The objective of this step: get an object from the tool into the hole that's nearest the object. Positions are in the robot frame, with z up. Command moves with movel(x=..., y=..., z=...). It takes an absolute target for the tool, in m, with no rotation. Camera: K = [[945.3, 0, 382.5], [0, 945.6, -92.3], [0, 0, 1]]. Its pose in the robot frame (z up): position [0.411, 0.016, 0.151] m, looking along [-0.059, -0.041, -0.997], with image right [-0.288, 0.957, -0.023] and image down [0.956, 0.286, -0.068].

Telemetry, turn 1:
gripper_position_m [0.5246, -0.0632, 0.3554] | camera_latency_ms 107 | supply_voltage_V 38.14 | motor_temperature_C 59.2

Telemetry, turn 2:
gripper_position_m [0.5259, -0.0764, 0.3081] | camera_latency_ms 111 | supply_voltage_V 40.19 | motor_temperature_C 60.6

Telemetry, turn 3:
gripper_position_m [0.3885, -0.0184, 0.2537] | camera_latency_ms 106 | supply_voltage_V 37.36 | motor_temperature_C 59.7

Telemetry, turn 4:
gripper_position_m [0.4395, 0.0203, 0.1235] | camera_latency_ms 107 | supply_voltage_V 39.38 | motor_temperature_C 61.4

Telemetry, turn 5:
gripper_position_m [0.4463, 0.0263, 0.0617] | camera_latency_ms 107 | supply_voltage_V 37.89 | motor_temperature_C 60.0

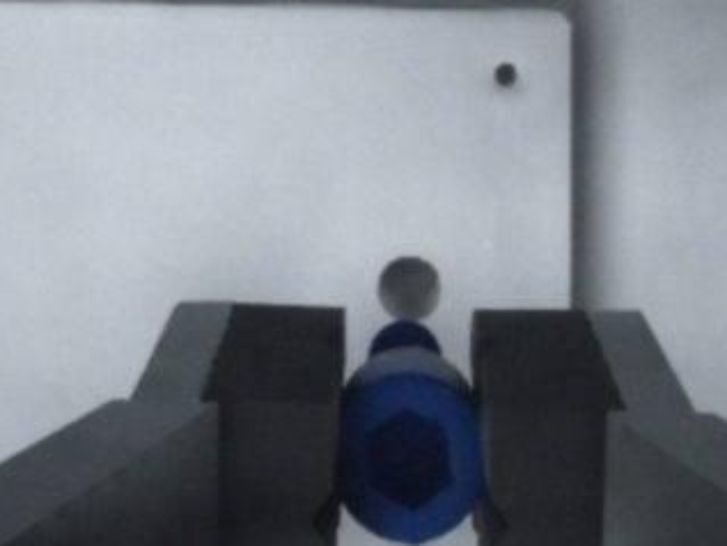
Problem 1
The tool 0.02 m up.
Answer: movel(x=0.4463, y=0.0263, z=0.0817)
